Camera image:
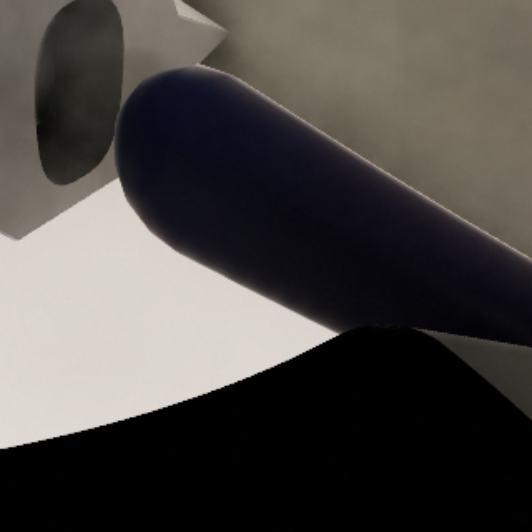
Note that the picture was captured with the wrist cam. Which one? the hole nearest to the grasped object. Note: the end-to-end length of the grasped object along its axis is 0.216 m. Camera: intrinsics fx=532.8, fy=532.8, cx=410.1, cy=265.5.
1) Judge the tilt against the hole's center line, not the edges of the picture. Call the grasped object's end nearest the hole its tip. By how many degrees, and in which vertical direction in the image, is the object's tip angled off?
4° down
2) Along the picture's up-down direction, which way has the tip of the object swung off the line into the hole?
Downward
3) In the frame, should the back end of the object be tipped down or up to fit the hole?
down
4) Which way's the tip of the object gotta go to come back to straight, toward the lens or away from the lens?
Toward
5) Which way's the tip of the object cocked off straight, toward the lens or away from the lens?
Away
